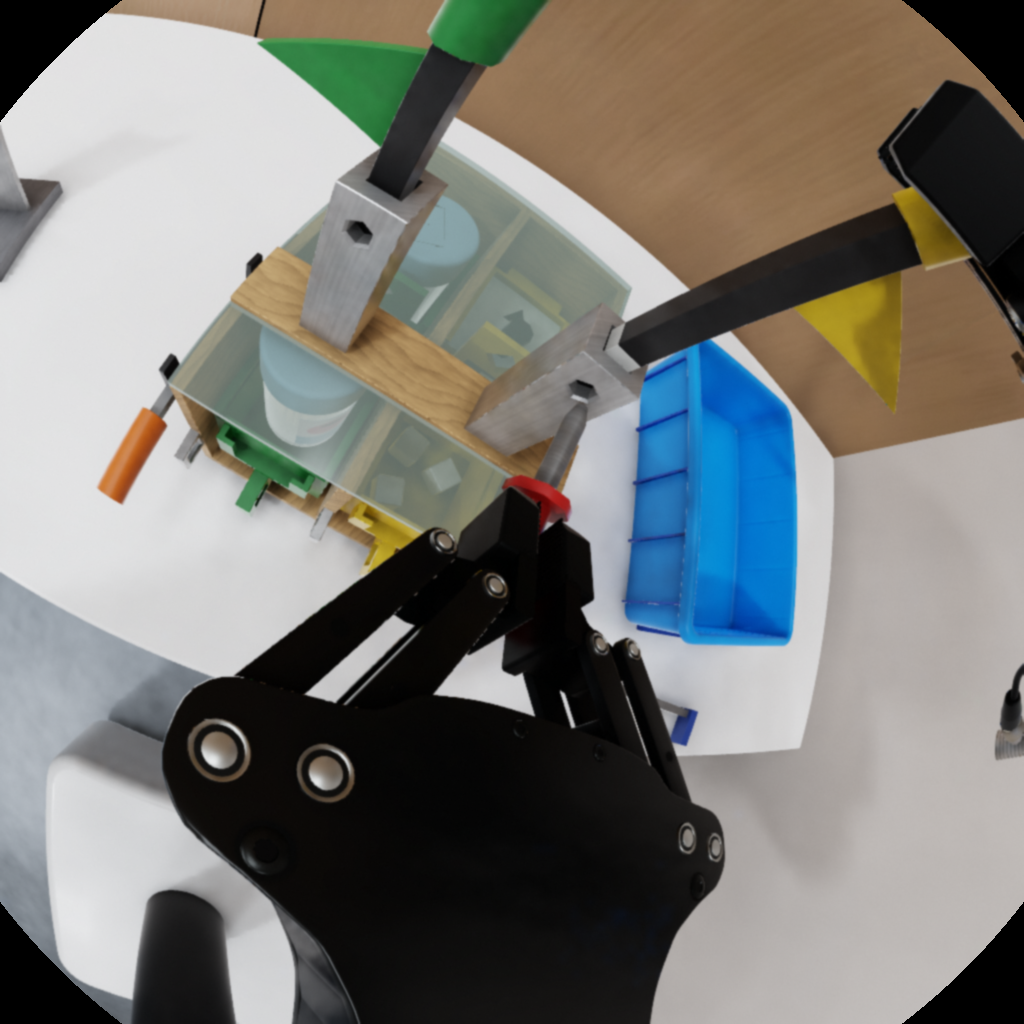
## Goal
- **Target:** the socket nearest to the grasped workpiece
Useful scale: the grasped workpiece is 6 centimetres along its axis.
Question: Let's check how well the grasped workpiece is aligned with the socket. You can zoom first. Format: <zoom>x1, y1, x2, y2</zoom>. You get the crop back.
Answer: <zoom>490, 360, 660, 530</zoom>
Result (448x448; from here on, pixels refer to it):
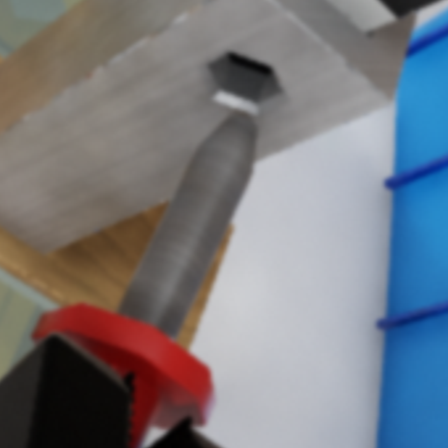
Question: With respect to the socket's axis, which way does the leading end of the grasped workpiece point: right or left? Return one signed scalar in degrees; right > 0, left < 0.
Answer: 4
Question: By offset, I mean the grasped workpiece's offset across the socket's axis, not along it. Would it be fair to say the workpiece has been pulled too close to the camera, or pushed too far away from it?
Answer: pulled
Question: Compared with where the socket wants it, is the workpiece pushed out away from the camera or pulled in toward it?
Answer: Pulled in
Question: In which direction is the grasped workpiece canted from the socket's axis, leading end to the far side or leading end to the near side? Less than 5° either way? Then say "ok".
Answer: ok
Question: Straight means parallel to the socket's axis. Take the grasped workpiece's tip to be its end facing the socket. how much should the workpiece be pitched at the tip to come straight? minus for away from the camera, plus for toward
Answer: -2°
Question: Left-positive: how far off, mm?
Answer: -1 mm
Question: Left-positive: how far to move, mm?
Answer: 1 mm
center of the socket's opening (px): (242,83)
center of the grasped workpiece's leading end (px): (242,123)
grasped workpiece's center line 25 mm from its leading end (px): (140,336)
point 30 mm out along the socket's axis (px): (145,335)
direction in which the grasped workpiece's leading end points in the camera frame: [0.43, -0.85, 0.30]
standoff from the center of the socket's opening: 5 mm
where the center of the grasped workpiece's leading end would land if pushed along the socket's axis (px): (257,83)
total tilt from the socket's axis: 5°
